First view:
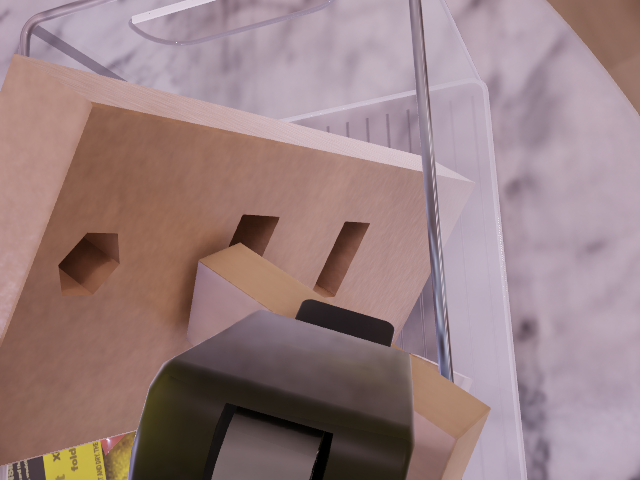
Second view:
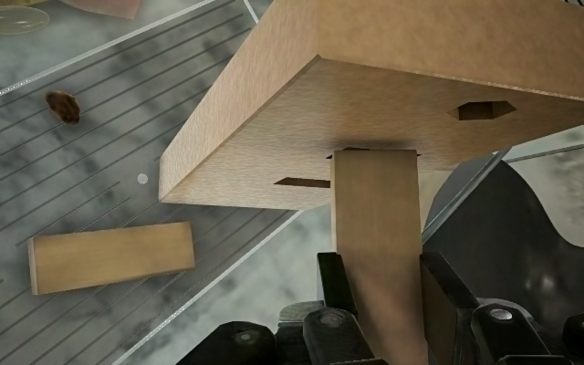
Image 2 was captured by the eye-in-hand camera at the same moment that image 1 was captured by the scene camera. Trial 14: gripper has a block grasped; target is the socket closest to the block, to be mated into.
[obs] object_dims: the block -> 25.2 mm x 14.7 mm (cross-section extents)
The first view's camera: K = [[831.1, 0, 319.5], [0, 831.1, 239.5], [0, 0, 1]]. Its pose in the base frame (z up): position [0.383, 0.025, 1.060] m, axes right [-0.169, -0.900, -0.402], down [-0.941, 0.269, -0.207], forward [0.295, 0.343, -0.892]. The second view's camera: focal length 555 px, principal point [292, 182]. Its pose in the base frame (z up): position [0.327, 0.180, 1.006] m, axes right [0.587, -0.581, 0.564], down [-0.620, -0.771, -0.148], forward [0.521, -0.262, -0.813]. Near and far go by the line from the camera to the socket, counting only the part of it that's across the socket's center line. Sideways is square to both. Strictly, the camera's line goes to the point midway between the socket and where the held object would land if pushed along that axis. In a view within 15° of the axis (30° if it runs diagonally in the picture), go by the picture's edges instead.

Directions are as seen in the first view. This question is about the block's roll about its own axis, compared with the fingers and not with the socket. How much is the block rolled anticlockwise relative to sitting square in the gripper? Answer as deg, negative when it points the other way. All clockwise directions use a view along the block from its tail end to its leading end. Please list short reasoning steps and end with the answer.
Across its leading end, its midline runs from [205, 329] to [219, 250]
Square in the fingers, that would run from [205, 330] to [220, 250]
So it's rolled about 1° anticlockwise
Answer: 1
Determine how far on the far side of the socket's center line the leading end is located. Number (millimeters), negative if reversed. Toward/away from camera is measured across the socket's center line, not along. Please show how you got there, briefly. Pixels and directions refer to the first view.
The first view: leading end at [212, 291], socket at [241, 262]
The second view: leading end at [371, 155], socket at [372, 156]
Let g be the gap along the axis, d the offset away from the first view's camera, and s the offset downward in the first view
s ≈ 10.5 mm
In the first view it looks -1.9 mm out along the axis: 0.86 g + 0.51 d - 0.01 s = -1.9
In the second view it looks -0.4 mm across the axis (right is positive): -0.78 d - 0.63 s = -0.4
Solving: g = 2.6 mm, d = -8.0 mm
Answer: -8.0
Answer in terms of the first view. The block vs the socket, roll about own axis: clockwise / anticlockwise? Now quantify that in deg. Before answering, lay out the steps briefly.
Across its leading end, its midline runs from [205, 329] to [219, 250]
Matched to the socket, that would run from [194, 333] to [231, 247]
So it's rolled about 20° anticlockwise
Answer: 20° anticlockwise
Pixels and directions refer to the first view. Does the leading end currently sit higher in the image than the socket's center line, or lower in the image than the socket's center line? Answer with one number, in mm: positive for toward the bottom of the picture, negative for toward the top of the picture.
10.5
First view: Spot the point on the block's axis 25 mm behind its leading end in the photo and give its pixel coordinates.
[284, 342]
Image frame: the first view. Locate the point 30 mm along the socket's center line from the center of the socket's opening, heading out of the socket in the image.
[327, 320]
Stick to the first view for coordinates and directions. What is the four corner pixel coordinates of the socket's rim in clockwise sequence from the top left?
[242, 214], [280, 216], [239, 305], [200, 309]
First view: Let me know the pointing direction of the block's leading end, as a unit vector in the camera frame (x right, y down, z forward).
[-0.75, -0.47, 0.46]
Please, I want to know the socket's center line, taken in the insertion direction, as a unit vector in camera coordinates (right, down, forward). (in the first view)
[-0.76, -0.47, 0.45]
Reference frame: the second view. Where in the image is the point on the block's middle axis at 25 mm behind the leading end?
[374, 234]
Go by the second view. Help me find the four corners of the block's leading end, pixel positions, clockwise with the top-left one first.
[334, 149], [417, 149], [406, 160], [329, 160]
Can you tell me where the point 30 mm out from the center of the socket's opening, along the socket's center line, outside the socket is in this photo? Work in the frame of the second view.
[375, 245]
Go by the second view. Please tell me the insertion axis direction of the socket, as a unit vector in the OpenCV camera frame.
[0.00, -0.98, 0.18]
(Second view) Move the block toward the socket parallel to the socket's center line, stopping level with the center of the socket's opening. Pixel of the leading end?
[371, 147]
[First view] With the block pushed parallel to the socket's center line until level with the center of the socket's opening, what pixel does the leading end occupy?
[205, 286]
